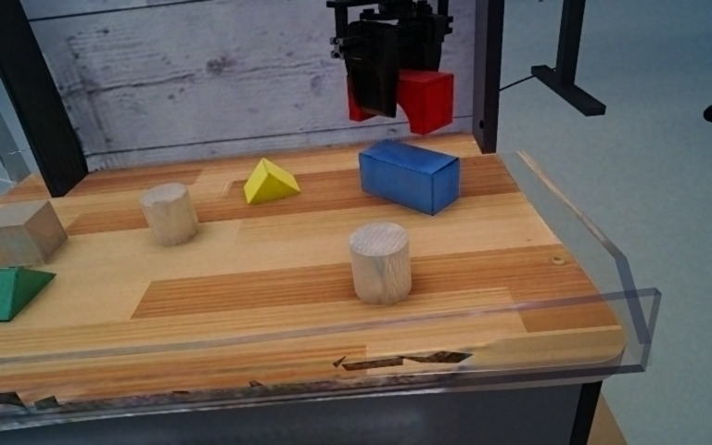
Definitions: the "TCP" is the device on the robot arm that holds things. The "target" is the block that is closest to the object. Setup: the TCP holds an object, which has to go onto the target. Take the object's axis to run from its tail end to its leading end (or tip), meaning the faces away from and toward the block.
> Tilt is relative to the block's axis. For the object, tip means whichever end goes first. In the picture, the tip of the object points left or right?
left
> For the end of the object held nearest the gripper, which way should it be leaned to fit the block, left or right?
left
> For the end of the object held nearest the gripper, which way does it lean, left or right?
right
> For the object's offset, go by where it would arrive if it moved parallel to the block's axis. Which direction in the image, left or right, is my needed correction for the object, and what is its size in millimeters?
Right, 3.8 mm
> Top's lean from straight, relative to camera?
3.5° away from the camera.
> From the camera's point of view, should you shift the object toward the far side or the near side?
The near side
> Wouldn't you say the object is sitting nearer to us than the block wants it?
No
